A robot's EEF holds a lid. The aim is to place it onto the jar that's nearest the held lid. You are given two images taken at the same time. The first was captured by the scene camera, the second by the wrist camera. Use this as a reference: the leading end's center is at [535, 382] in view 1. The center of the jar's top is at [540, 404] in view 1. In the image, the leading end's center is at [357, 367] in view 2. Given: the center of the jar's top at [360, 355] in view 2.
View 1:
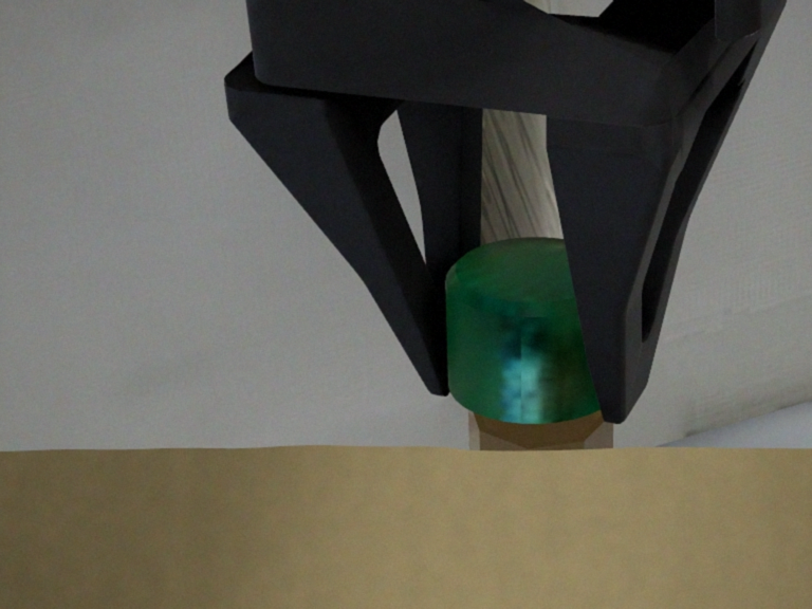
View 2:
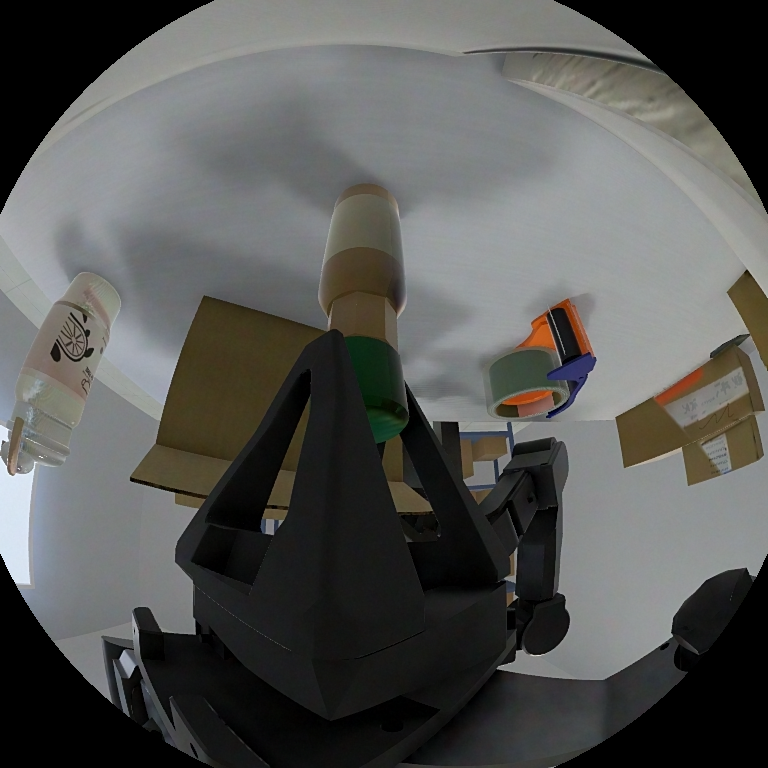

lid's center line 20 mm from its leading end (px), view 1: [532, 282]
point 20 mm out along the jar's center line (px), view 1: [539, 314]
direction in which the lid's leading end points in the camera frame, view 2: [-0.07, -0.82, 0.56]
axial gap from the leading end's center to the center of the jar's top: 5.1 mm
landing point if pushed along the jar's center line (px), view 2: [357, 355]
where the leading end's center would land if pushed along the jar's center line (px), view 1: [535, 404]
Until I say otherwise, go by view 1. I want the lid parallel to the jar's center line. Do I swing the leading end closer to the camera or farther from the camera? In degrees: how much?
farther, 9°
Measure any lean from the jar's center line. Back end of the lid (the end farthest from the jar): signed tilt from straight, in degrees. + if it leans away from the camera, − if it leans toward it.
9°
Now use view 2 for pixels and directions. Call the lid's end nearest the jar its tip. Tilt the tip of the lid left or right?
Right
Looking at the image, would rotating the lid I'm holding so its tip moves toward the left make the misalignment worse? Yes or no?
Yes
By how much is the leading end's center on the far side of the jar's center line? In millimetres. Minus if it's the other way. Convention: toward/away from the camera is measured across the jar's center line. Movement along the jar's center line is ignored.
-0.3
